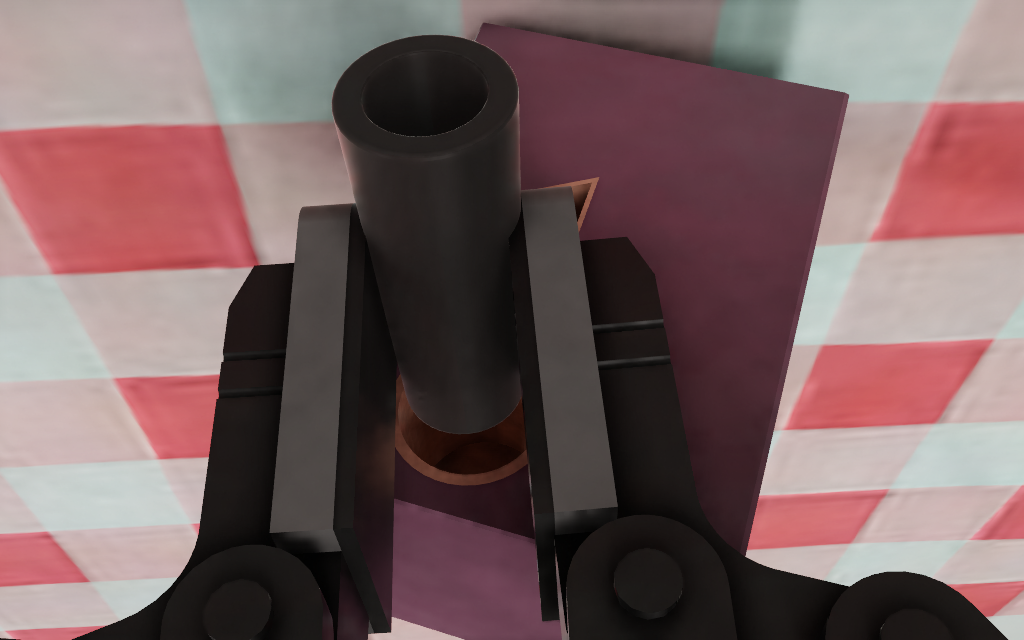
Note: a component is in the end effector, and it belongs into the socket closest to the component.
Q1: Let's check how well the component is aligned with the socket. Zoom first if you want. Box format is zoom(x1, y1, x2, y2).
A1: zoom(160, 0, 780, 620)
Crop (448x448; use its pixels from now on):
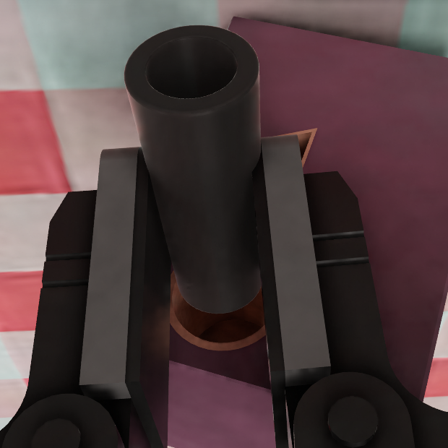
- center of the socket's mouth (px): (224, 295)
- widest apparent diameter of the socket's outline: 105 px
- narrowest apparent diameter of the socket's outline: 91 px
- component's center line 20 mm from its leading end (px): (209, 200)
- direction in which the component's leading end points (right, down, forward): [0.05, 0.62, 0.79]
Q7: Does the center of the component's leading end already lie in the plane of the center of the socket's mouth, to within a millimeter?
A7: no
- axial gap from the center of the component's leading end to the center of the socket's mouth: 5 mm
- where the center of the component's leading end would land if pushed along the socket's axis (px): (223, 295)
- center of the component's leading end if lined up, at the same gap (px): (221, 279)
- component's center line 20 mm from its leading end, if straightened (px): (209, 209)
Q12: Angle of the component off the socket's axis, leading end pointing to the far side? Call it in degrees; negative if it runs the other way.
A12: -5
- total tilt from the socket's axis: 5°
